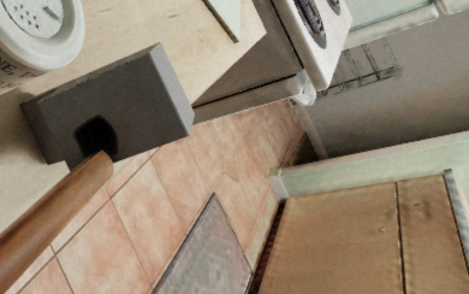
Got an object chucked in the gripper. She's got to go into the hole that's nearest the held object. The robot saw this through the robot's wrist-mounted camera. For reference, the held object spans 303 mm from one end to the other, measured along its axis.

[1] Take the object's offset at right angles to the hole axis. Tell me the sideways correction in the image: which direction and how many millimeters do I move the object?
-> Left, 3.1 mm
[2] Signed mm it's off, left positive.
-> -3.1 mm
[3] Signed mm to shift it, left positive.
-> 3.1 mm
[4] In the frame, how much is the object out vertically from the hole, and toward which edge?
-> 11.1 mm, toward the bottom edge
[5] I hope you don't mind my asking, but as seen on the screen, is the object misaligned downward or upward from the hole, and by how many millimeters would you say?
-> Downward, 11.1 mm
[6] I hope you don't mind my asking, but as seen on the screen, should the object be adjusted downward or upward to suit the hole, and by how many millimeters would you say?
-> Upward, 11.1 mm
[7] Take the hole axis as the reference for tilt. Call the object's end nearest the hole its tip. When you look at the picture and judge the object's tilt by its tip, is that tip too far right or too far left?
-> The tip is too far right.
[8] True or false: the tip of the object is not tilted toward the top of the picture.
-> False
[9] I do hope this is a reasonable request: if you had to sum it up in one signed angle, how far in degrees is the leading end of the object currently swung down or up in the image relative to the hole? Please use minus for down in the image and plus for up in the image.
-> +4°
